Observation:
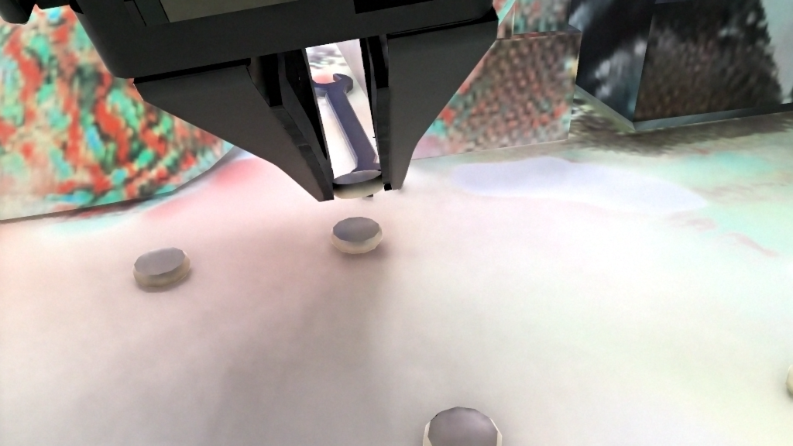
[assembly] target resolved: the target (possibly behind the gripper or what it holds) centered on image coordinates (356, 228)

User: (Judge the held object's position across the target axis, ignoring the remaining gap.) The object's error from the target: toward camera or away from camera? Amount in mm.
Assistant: Toward camera, 1.8 mm.

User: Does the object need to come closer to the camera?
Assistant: No.

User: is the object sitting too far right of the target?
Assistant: yes

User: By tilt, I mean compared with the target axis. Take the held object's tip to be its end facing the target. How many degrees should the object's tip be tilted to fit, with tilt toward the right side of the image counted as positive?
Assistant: -7°

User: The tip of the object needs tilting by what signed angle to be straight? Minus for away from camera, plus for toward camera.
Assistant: -14°

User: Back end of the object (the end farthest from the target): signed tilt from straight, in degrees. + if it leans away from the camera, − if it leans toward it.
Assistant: 14°
